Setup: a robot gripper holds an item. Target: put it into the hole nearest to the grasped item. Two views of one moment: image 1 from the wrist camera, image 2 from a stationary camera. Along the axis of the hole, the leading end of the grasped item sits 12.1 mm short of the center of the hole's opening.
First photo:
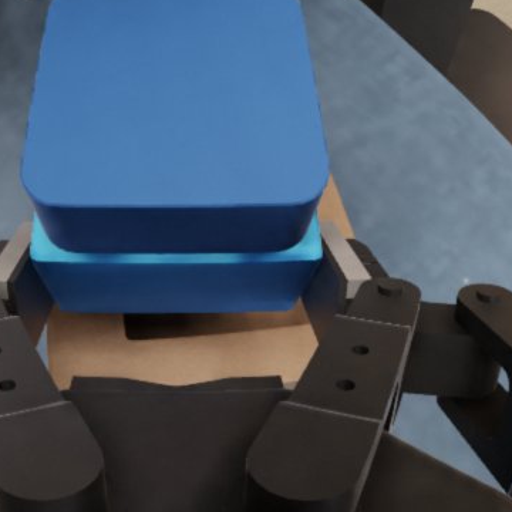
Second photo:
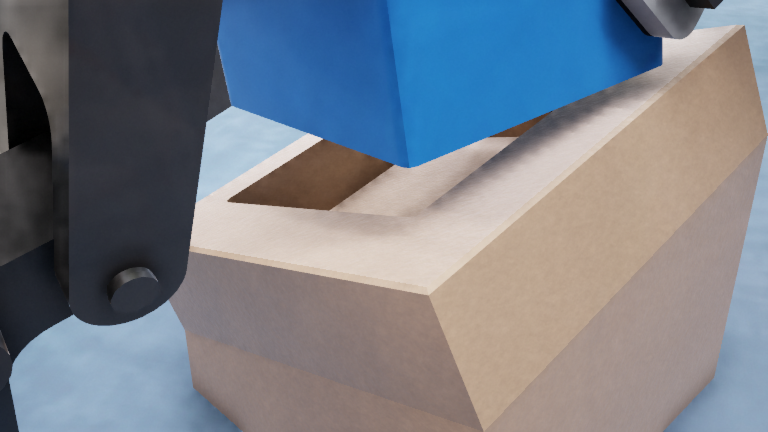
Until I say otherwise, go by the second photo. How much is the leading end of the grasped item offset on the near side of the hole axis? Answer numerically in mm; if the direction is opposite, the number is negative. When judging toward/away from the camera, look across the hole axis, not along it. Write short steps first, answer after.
The second photo: leading end at [436, 85], hole at [411, 135]
The first photo: leading end at [176, 207], hole at [221, 234]
Let g be the gap along the axis, d the offset away from the second photo's camera, and s the offset to the right in the second photo
s ≈ 8.6 mm
In the second photo it looks 7.7 mm out along the axis: 0.96 g + 0.29 d - 0.01 s = 7.7
In the first photo it looks -14.9 mm across the axis (right is positive): 0.98 d - 0.21 s = -14.9
Solving: g = 12.1 mm, d = -13.4 mm
Answer: +13.4

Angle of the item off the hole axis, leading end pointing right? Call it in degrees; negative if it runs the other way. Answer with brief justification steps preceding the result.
Leading end at [436, 85]
10 mm back along its center line: [430, 36]
If it were straight, that would be at [419, 39]
The difference has a component of 11.1 px right
At about 5.06 px/mm, that's 11.1 / 5.06 = 2.2 mm
Its back end leans asin(2.2 / 10) = 13° that way, so its leading end points left
Answer: -13

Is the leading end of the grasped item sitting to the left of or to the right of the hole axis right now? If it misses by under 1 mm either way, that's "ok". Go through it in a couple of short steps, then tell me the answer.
Leading end at [436, 85], hole at [411, 135]
Gap along the axis ≈ 12.1 mm
Pushed straight in, it lands at [455, 138]
Its miss has a component of 39.7 px right
Scale that way ≈ 4.63 px/mm
Offset = 39.7 / 4.63 = 8.6 mm
Answer: right

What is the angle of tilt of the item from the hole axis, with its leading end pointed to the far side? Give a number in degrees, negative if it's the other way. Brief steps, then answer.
Leading end at [436, 85]
10 mm back along its center line: [430, 36]
If it were straight, that would be at [419, 39]
The difference has a component of 0.5 px to the near side
At about 0.99 px/mm, that's 0.5 / 0.99 = 0.5 mm
Its back end leans asin(0.5 / 10) = 3° that way, so its leading end points to the far side
Answer: +3

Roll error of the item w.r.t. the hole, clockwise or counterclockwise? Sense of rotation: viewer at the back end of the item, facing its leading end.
clockwise
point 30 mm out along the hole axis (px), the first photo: [244, 173]
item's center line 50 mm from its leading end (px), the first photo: [174, 104]
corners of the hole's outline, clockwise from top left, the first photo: [106, 154], [292, 151], [348, 318], [125, 341]
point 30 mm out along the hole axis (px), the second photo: [363, 8]
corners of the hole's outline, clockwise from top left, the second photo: [223, 201], [410, 83], [615, 63], [413, 217]
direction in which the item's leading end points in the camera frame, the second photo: [0.14, 0.90, 0.42]
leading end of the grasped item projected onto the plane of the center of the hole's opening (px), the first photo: [170, 230]
